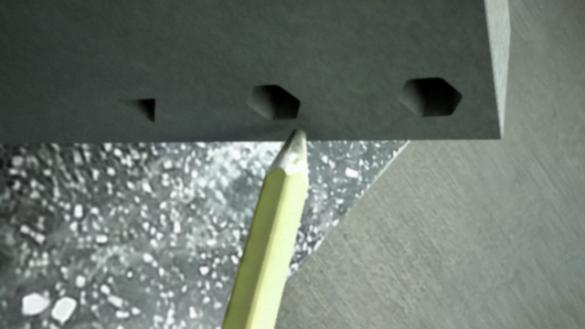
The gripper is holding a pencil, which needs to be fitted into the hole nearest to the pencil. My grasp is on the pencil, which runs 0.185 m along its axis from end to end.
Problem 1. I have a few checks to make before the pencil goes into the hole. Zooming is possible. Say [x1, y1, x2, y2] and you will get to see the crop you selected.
[160, 40, 430, 310]
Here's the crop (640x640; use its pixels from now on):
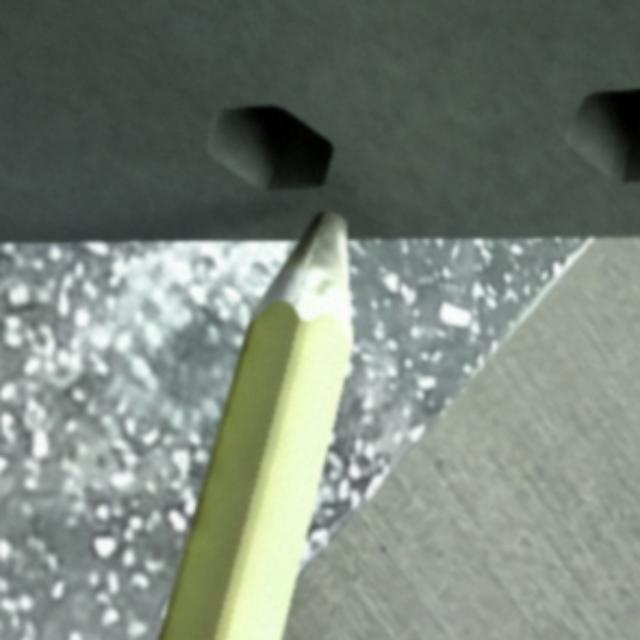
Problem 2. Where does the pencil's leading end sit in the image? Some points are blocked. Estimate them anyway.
(331, 216)
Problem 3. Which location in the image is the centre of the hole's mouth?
(269, 149)
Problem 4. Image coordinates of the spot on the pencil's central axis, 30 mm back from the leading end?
(232, 588)
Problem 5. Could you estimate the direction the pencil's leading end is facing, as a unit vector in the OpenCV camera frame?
[0.22, -0.83, 0.52]
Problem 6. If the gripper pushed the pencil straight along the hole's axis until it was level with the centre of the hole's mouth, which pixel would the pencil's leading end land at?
(338, 191)
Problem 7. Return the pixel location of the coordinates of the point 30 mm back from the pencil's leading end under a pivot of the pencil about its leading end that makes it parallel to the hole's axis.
(228, 584)
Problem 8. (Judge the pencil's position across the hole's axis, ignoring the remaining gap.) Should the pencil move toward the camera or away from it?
toward
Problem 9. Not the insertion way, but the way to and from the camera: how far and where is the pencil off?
2.6 mm too far from the camera
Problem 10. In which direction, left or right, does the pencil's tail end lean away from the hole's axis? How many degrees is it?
Right, 1 degree
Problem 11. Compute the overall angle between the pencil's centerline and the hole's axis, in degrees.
1 degree
